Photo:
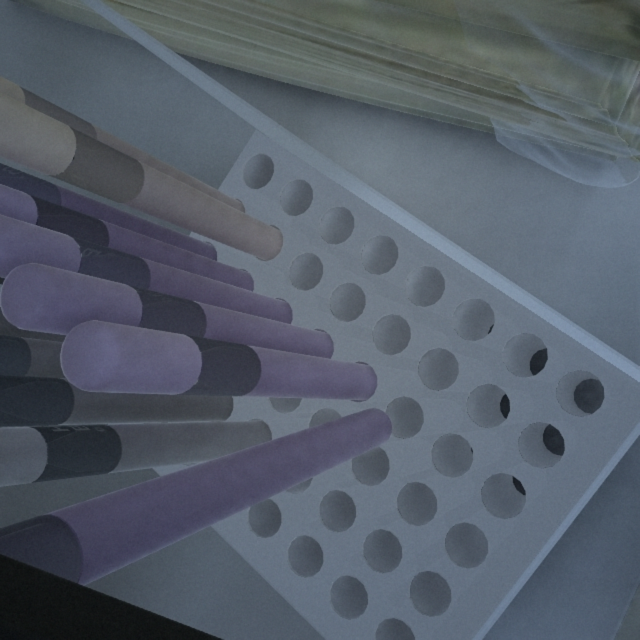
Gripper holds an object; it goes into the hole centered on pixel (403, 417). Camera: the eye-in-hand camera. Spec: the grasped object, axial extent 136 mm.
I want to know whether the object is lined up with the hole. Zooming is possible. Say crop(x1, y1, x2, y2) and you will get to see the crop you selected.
crop(300, 360, 450, 510)
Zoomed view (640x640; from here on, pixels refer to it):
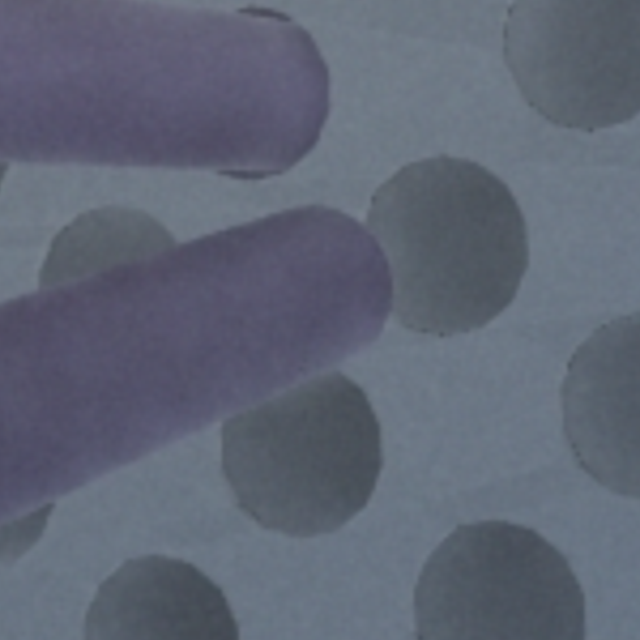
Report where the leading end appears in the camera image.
[326, 281]
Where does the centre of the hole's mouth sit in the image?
[440, 245]
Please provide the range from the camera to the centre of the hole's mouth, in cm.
17.2 cm
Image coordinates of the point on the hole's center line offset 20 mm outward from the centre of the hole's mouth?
[318, 249]
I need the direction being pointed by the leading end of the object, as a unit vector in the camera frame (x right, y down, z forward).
[0.42, -0.01, 0.91]
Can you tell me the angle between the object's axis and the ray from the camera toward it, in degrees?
22°
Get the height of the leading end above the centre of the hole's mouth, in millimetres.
3.3 mm
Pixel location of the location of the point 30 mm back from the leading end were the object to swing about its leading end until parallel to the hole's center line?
[106, 296]
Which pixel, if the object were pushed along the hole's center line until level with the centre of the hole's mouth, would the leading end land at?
[346, 280]
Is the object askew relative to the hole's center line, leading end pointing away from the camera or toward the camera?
toward
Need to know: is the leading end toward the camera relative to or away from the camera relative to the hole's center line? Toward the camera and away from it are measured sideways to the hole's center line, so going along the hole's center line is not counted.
away
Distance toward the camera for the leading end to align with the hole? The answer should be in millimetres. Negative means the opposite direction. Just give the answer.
+5.5
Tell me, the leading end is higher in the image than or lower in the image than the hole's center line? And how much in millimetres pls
lower, 1.6 mm
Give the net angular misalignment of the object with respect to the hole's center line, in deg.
7°
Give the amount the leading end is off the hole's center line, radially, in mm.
5.7 mm
